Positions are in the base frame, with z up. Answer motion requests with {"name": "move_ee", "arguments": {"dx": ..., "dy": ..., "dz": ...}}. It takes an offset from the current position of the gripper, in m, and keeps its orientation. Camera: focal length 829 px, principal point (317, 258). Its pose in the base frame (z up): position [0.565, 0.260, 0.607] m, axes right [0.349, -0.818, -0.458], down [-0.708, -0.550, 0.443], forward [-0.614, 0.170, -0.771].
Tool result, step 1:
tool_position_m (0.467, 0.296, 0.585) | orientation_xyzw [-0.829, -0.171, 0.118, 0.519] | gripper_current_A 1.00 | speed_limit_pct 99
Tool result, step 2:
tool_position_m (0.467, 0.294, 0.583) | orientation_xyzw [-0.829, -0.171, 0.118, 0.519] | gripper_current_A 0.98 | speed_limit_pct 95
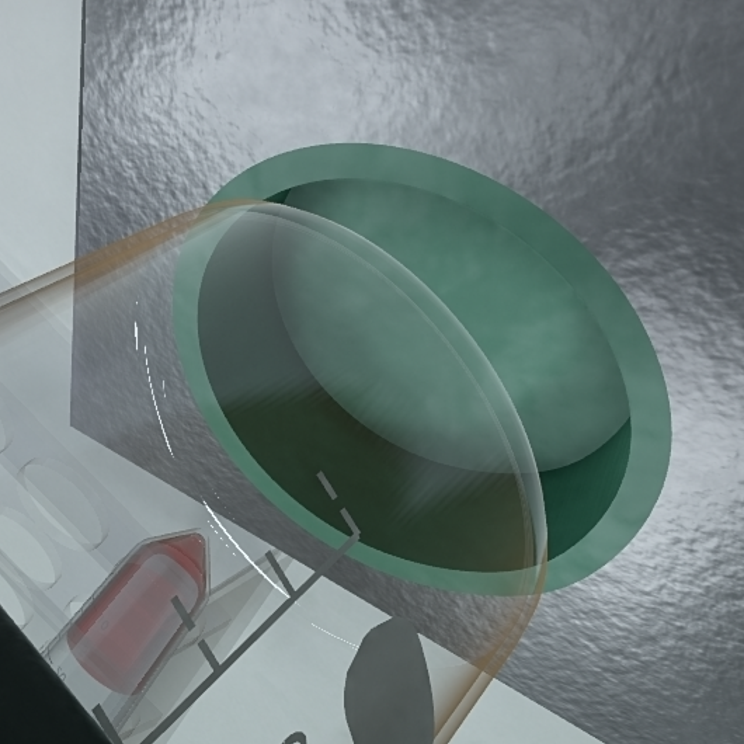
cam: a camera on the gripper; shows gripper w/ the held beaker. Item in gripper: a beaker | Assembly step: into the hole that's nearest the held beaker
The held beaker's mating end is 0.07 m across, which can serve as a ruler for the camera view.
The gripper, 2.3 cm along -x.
{"name": "move_ee", "arguments": {"dx": -0.023, "dy": 0.000, "dz": 0.000}}
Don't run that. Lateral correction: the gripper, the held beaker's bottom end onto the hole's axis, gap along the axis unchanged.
{"name": "move_ee", "arguments": {"dx": -0.006, "dy": -0.005, "dz": 0.000}}
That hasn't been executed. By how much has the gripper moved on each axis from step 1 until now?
(0.000, -0.002, -0.002)
